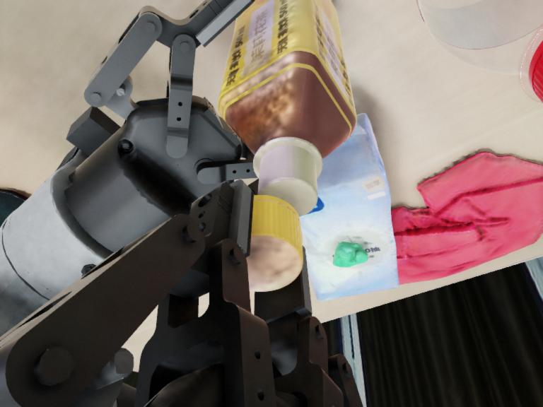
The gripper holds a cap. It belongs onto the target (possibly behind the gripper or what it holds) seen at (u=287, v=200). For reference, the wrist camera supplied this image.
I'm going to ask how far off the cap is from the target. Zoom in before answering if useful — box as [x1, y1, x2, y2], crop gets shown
[150, 150, 340, 340]
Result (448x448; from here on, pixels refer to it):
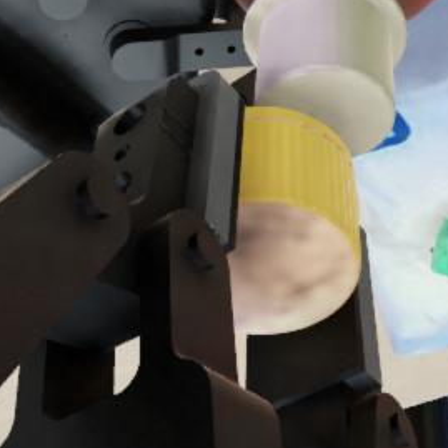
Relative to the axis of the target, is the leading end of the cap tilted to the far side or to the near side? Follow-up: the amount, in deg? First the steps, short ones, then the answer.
If it were straight, the cap would be seen about 52° from end-on
It's seen about 42° from end-on
Its tail end leans 52 - 42 = 10° to the near side, so its leading end points to the far side
Answer: Far side, 10°
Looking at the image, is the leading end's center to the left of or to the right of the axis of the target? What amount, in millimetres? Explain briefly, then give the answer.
Leading end at (263, 178), target at (324, 119)
Gap along the axis ≈ 10.9 mm
Pushed straight on, it lands at (266, 131)
Its miss has a component of 57.8 px left
Scale that way ≈ 5.52 px/mm
Offset = 57.8 / 5.52 = 10.5 mm
Answer: Left, 10.5 mm
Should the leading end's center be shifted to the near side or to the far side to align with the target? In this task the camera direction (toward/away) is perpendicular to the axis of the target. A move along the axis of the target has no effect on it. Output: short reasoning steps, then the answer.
Leading end at (263, 178), target at (324, 119)
Gap along the axis ≈ 10.9 mm
Pushed straight on, it lands at (266, 131)
Its miss has a component of 14.3 px to the far side
Scale that way ≈ 3.68 px/mm
Offset = 14.3 / 3.68 = 3.9 mm
Answer: Near side
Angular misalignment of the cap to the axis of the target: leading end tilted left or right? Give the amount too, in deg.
Left, 2°
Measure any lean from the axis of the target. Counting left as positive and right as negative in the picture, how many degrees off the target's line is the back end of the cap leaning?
-2°
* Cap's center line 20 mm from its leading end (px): (260, 263)
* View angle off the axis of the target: 48°
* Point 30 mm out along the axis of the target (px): (323, 260)
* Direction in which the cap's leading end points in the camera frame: [0.00, -0.62, 0.78]
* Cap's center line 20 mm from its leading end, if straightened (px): (257, 276)
